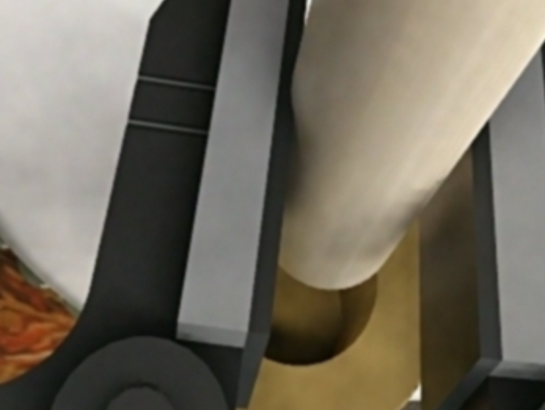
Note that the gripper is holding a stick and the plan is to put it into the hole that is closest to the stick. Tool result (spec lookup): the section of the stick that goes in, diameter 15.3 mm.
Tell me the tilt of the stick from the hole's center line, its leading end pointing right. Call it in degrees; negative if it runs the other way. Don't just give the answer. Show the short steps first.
Leading end at (327, 220)
30 mm back along its center line: (371, 124)
If it were straight, that would be at (405, 114)
The difference has a component of 34.3 px left
At about 10.87 px/mm, that's 34.3 / 10.87 = 3.2 mm
Its back end leans asin(3.2 / 30) = 6° that way, so its leading end points right
=> 6
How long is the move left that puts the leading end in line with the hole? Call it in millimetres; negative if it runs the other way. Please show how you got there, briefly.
Leading end at (327, 220), hole at (296, 273)
Gap along the axis ≈ 7.0 mm
Pushed straight in, it lands at (313, 239)
Its miss has a component of 16.9 px right
Scale that way ≈ 8.52 px/mm
Offset = 16.9 / 8.52 = 2.0 mm
=> 2.0
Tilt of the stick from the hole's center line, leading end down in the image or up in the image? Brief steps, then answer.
Leading end at (327, 220)
30 mm back along its center line: (371, 124)
If it were straight, that would be at (405, 114)
The difference has a component of 12.5 px down in the image
At about 10.79 px/mm, that's 12.5 / 10.79 = 1.2 mm
Its back end leans asin(1.2 / 30) = 2° that way, so its leading end points up in the image
=> up
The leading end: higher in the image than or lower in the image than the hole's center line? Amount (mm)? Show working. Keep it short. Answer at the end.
Leading end at (327, 220), hole at (296, 273)
Gap along the axis ≈ 7.0 mm
Pushed straight in, it lands at (313, 239)
Its miss has a component of 35.0 px up in the image
Scale that way ≈ 9.05 px/mm
Offset = 35.0 / 9.05 = 3.9 mm
=> 3.9 mm higher
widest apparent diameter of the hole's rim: 177 px
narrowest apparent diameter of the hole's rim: 162 px
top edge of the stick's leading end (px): (327, 153)
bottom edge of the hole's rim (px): (296, 365)
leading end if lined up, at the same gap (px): (310, 255)
